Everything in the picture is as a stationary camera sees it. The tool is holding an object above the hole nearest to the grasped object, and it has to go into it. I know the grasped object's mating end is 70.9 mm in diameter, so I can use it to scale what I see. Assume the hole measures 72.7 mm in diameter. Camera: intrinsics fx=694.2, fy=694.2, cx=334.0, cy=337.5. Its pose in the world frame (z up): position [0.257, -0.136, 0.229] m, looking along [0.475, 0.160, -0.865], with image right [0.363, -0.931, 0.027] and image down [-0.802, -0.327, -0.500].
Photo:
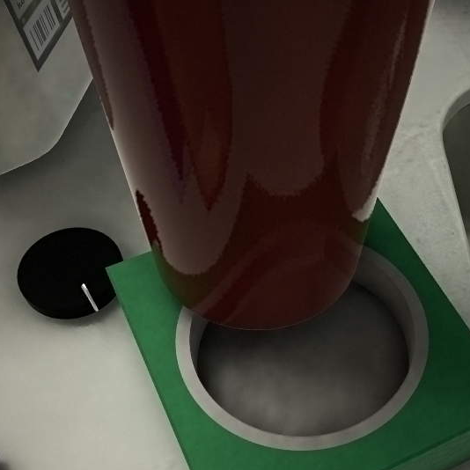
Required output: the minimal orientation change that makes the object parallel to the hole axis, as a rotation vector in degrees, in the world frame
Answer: [-3, -2, 0]
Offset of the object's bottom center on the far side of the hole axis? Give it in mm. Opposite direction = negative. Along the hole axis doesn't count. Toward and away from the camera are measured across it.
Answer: +33
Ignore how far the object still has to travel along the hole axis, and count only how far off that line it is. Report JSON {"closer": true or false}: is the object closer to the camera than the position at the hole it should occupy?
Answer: {"closer": false}
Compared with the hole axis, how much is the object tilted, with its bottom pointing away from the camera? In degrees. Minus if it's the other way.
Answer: -1
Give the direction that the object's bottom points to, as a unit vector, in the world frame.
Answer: [-0.04, 0.05, -1.00]
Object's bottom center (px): (257, 246)
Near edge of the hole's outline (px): (312, 436)
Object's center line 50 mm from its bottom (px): (256, 134)
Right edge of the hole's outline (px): (413, 323)
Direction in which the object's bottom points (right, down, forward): [-0.08, 0.52, 0.85]
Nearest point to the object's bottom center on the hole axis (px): (302, 326)
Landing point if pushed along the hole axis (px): (258, 252)
